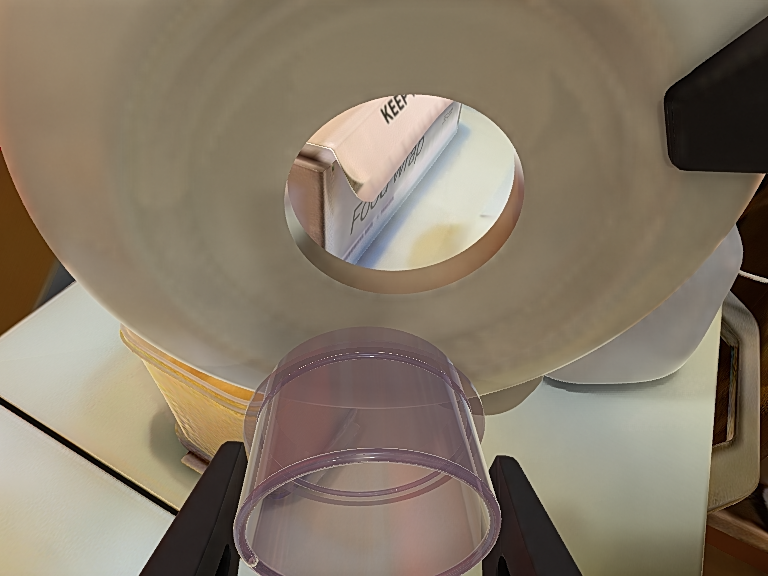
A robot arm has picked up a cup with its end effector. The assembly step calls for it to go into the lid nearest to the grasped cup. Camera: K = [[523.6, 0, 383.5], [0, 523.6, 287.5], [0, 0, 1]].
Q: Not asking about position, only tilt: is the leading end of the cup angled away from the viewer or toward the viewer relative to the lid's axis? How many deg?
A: away, 9.0 degrees

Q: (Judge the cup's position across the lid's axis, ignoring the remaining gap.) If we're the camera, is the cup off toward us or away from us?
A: away from us

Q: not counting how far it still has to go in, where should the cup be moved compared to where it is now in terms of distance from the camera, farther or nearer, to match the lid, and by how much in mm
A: nearer, 33.1 mm
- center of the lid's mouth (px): (408, 230)
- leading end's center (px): (364, 401)
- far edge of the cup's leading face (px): (372, 461)
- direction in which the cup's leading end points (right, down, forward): [-0.06, -0.58, 0.81]
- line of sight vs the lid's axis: 38.7 degrees
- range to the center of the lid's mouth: 9.4 cm
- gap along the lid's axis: 13.1 mm
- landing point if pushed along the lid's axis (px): (362, 351)
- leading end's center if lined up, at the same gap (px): (415, 281)
